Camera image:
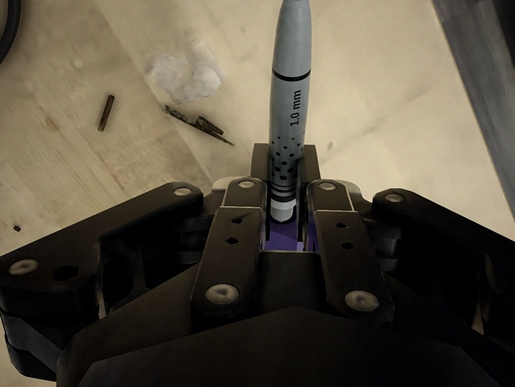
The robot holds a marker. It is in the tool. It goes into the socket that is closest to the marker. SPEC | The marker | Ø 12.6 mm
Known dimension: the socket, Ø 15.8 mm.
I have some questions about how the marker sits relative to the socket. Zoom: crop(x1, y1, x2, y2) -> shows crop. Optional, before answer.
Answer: crop(210, 130, 370, 290)
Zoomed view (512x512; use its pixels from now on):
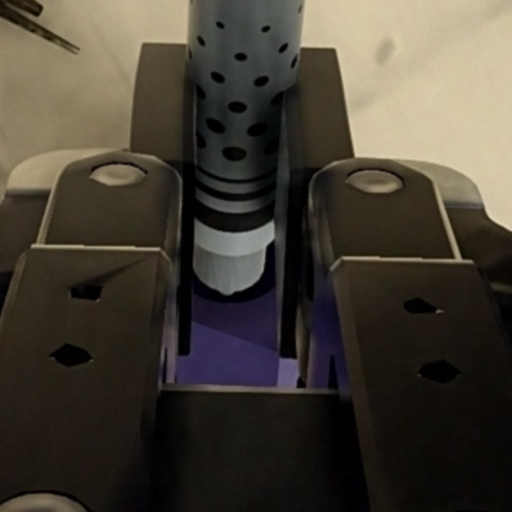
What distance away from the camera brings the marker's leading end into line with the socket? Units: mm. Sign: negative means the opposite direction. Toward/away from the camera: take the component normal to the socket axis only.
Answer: 7.7
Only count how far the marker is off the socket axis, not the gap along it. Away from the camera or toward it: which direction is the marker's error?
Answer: Toward the camera.
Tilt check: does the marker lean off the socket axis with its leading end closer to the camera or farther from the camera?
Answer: Farther
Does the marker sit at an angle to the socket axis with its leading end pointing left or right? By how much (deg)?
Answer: 0.0°
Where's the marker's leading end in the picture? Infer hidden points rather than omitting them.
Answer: (226, 290)
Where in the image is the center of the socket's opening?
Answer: (227, 262)
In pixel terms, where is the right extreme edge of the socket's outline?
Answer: (284, 266)
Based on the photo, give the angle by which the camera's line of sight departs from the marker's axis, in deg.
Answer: 34.4°
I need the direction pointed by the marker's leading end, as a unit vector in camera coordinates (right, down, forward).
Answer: [0.00, 0.61, 0.79]
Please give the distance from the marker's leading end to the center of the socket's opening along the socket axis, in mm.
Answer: 2.3 mm
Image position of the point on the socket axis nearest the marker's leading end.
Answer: (228, 250)
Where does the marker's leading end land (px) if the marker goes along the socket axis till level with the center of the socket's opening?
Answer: (225, 302)
